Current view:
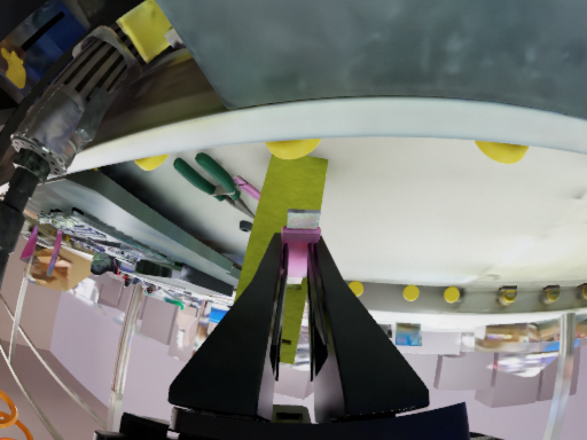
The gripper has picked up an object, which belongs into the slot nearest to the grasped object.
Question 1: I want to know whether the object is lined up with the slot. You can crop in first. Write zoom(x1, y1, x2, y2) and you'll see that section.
zoom(240, 200, 360, 320)
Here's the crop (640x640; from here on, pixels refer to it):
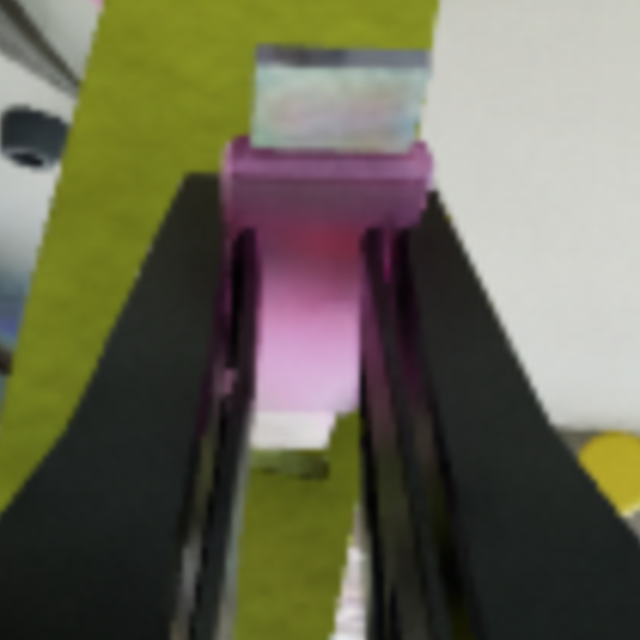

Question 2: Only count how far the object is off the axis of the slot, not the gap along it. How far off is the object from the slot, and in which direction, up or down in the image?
2.0 mm up

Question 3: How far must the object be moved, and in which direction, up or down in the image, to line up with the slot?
2.0 mm down

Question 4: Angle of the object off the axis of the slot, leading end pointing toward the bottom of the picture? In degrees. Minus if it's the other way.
+3

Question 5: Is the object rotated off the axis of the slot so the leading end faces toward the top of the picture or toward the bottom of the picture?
Down

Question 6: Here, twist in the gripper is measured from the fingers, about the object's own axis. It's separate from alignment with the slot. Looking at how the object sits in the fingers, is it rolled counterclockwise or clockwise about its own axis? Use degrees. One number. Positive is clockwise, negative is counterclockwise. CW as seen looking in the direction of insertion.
-1
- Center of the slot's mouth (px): (281, 461)
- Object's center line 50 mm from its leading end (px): (301, 330)
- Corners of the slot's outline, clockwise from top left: (237, 440), (330, 458), (326, 482), (232, 464)
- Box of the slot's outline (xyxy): [232, 440, 330, 482]
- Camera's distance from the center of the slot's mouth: 19.4 cm
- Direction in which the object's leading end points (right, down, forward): [-0.04, 0.44, 0.90]

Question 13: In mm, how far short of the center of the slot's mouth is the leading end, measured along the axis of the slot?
Unclear when looking along the axis: probably 0 to 21 mm. A look from the side would help.
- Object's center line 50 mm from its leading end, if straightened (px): (307, 359)
